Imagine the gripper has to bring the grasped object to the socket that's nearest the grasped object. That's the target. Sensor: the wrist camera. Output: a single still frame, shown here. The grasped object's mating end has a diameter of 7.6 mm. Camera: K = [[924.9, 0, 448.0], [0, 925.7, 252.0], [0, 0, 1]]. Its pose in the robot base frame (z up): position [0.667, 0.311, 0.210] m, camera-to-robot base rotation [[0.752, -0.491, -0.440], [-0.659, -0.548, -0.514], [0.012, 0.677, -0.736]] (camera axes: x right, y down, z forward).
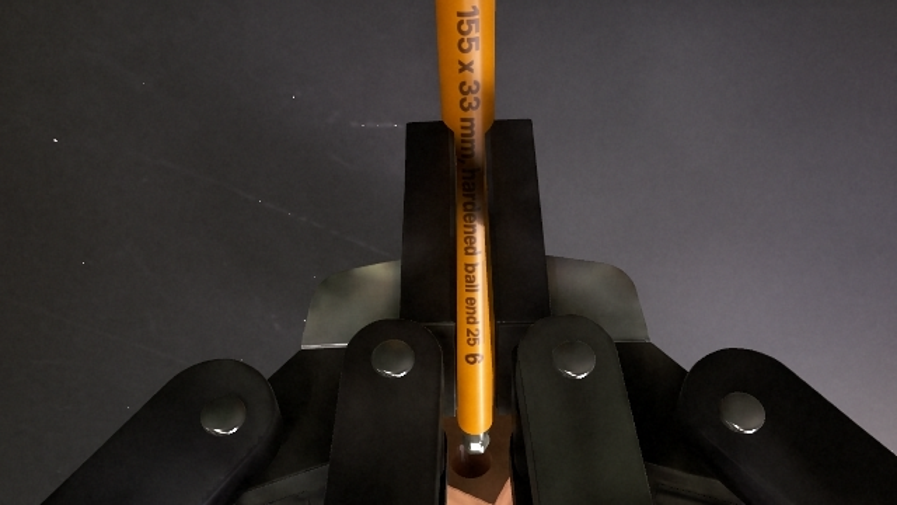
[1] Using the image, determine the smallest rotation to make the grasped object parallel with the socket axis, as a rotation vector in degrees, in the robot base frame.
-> [-7, 5, 1]
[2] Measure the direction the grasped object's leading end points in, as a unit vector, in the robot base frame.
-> [-0.63, -0.76, -0.15]
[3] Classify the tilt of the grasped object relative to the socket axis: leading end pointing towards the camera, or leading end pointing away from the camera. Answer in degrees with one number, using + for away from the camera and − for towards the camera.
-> 8
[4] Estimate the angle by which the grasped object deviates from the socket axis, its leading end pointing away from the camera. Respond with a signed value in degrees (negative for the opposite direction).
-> 8
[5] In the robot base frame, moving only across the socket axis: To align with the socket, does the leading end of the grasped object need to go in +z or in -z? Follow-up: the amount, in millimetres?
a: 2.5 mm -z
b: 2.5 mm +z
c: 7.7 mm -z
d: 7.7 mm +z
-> c
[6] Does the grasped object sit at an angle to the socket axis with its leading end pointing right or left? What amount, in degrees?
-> 1 degree left
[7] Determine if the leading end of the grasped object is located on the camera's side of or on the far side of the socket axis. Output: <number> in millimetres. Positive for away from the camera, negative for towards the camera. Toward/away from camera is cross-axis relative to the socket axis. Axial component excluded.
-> -7.7
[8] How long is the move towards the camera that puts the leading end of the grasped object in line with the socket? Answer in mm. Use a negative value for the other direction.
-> -7.7
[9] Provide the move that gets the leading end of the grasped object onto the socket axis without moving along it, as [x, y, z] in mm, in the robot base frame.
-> [-1.0, 0.8, -7.7]
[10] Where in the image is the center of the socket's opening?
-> (470, 460)
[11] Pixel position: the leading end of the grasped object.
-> (475, 444)
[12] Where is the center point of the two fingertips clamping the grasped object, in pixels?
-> (468, 169)
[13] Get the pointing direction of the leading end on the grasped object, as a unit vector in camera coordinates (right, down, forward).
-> [0.03, 0.63, 0.78]
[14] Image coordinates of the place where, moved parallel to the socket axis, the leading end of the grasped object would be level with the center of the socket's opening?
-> (477, 486)
